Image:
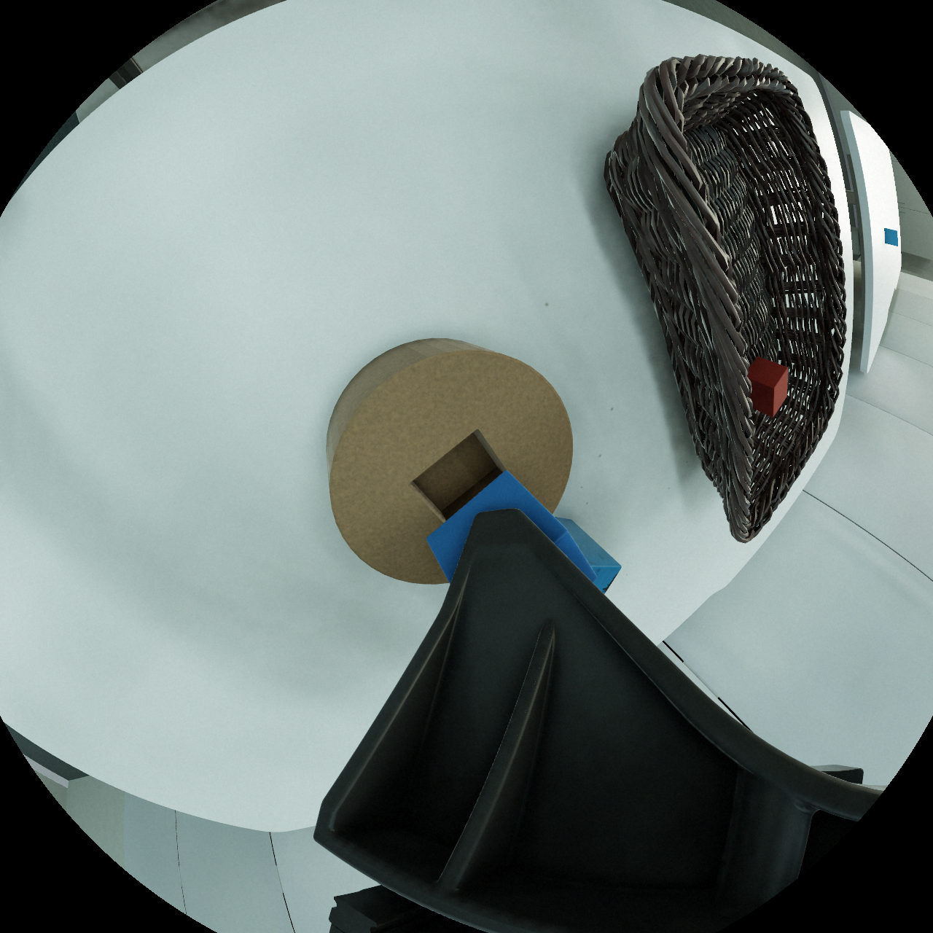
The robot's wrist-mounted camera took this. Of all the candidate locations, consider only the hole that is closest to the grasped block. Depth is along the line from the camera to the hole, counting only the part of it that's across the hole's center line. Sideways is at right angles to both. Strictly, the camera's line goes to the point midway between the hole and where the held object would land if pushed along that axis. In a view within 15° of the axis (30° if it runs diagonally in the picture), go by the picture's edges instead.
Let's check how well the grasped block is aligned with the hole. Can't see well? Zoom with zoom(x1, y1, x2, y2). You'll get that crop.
zoom(310, 380, 600, 670)
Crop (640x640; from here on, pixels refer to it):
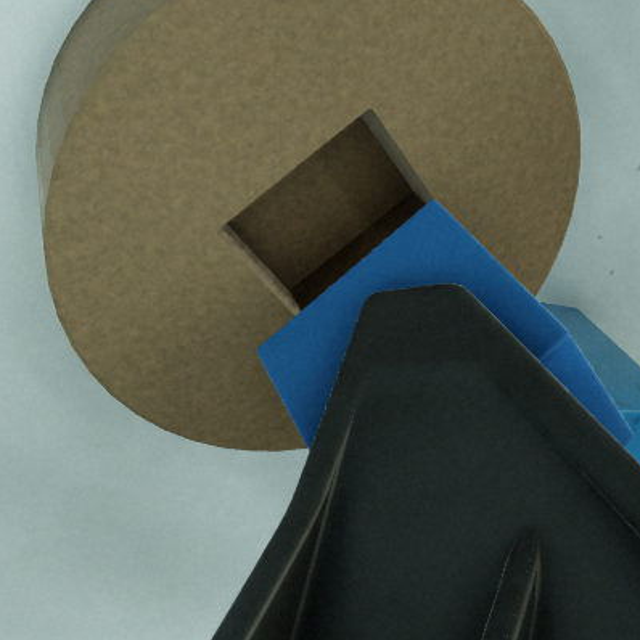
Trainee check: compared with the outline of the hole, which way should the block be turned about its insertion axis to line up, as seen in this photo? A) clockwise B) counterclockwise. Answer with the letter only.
A
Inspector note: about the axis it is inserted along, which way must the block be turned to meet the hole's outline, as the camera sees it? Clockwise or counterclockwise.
clockwise
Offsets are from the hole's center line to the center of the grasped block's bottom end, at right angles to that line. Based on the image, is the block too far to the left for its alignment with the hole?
Yes
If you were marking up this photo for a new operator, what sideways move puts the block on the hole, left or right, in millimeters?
Right, 3 mm
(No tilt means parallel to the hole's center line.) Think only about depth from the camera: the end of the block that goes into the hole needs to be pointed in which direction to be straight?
Away from the camera
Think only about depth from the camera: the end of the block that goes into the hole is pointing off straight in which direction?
Toward the camera
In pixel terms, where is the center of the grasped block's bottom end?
(397, 329)
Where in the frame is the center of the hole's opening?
(343, 232)
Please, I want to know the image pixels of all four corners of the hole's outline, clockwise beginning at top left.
(215, 232), (371, 106), (456, 231), (319, 341)
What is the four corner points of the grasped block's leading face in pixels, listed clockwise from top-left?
(253, 348), (432, 195), (517, 311), (367, 437)
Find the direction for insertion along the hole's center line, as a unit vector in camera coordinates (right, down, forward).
[-0.37, -0.42, 0.83]
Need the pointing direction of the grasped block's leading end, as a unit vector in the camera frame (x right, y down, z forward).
[-0.41, -0.47, 0.78]
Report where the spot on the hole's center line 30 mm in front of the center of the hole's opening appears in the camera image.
(426, 335)
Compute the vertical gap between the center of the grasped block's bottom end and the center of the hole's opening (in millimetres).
27
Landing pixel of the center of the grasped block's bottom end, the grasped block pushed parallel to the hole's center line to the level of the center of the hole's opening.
(328, 238)
